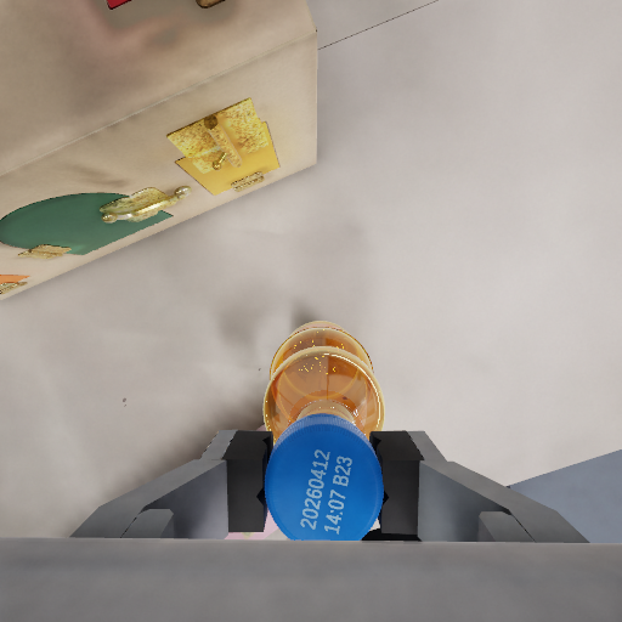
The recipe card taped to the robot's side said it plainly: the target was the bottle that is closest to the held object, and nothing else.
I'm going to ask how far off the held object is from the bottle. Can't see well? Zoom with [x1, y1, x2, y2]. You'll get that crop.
[150, 290, 460, 600]
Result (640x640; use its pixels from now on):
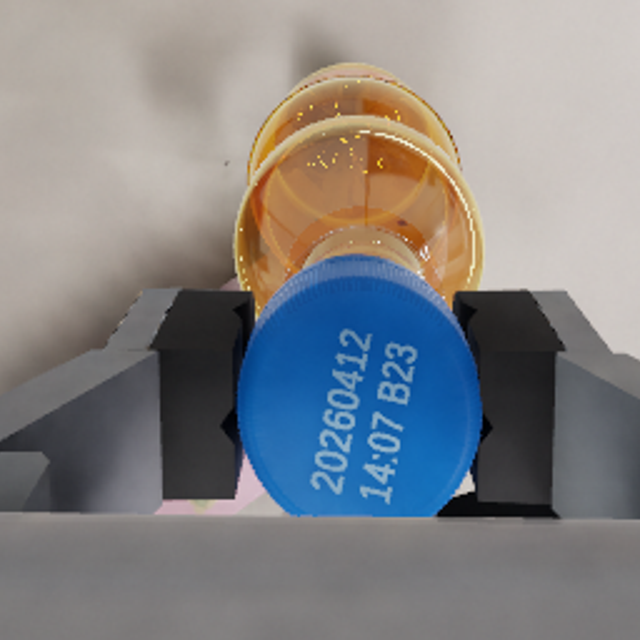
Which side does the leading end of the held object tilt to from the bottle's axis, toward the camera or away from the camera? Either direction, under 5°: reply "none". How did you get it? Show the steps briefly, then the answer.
If it were straight, the held object would be seen about 32° from end-on
It's seen about 19° from end-on
Its back end leans 32 - 19 = 13° toward the camera, so its leading end points away from the camera
Final answer: Away
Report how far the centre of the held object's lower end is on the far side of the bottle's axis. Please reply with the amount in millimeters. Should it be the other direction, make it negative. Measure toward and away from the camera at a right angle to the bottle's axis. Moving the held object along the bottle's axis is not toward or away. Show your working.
Leading end at (356, 363), bottle at (363, 317)
Gap along the axis ≈ 32.0 mm
Pushed straight on, it lands at (352, 257)
Its miss has a component of 60.0 px toward the camera
Scale that way ≈ 5.26 px/mm
Offset = 60.0 / 5.26 = 11.4 mm
Final answer: -11.4
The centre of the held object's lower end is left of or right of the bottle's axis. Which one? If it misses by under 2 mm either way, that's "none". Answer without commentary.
none
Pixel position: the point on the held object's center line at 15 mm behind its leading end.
(358, 414)
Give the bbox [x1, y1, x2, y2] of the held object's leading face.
[251, 253, 463, 478]
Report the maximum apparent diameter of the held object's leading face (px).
226 px
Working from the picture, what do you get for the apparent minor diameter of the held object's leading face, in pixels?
211 px
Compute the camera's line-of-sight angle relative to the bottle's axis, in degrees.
29°
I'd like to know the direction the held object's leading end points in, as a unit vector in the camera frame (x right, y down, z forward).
[0.03, 0.13, 0.99]
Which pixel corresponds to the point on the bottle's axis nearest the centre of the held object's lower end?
(371, 444)
